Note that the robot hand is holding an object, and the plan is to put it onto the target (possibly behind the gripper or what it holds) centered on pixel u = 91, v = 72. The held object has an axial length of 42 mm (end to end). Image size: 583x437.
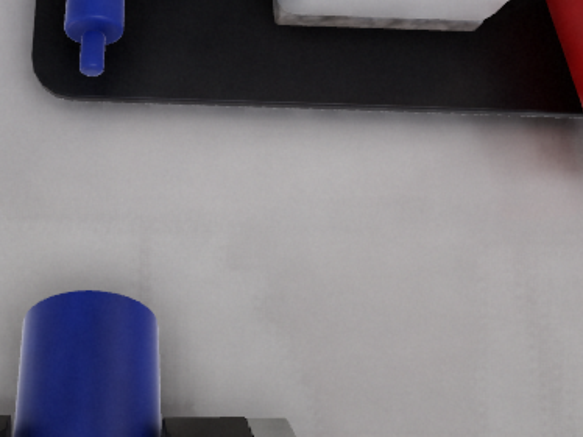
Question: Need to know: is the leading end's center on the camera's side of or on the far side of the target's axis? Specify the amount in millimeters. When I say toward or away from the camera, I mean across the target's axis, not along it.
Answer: camera's side, 8.3 mm

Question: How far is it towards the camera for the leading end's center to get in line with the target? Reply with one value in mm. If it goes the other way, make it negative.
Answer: -8.3

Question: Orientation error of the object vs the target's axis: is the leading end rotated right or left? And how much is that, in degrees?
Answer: left, 0.2°

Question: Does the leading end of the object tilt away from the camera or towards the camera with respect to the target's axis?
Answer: away

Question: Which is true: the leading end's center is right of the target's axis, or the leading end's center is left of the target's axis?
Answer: right

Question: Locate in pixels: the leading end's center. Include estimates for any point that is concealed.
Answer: (90, 327)

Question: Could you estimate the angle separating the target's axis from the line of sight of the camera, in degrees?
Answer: 65.3°

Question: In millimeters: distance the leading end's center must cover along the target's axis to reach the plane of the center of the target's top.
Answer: 43.1 mm

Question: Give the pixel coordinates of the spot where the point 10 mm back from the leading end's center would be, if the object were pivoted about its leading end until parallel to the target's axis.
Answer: (87, 407)

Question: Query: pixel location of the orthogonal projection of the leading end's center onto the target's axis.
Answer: (80, 331)

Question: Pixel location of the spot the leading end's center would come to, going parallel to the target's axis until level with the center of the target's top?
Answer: (100, 52)
